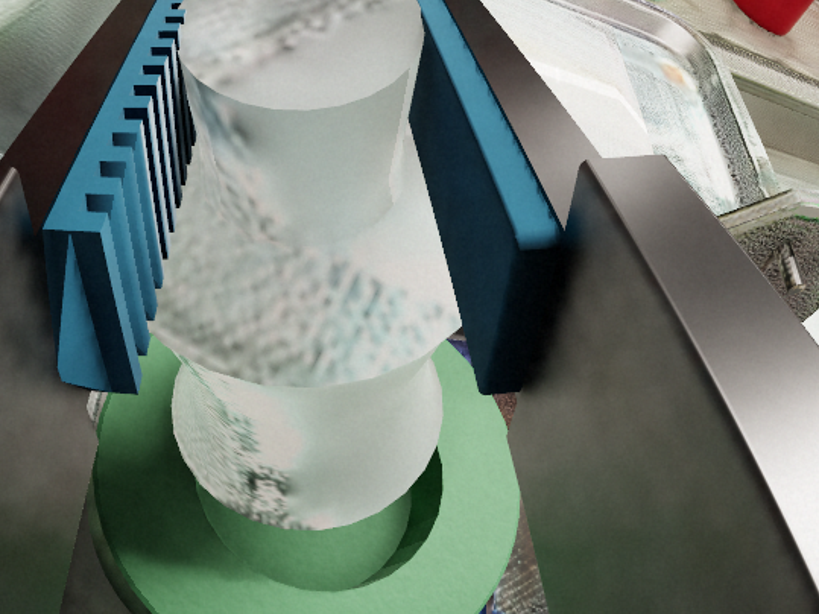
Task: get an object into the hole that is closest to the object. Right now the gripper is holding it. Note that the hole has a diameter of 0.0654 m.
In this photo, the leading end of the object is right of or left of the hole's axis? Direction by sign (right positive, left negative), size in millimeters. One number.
-11.7
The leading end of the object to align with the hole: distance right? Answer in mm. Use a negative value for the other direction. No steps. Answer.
+11.7
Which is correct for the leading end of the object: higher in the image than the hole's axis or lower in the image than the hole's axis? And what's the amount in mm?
9.5 mm higher
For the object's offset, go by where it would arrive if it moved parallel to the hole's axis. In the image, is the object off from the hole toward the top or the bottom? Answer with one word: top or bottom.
top
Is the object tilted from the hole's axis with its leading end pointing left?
No
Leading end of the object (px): (307, 401)
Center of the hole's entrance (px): (324, 468)
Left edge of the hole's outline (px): (193, 455)
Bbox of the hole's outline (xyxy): [193, 353, 442, 592]
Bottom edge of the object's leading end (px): (308, 530)
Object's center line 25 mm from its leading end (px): (306, 358)
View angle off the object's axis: 20 deg
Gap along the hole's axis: 23.1 mm
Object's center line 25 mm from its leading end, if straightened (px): (344, 359)
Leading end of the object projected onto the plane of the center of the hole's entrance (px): (279, 430)
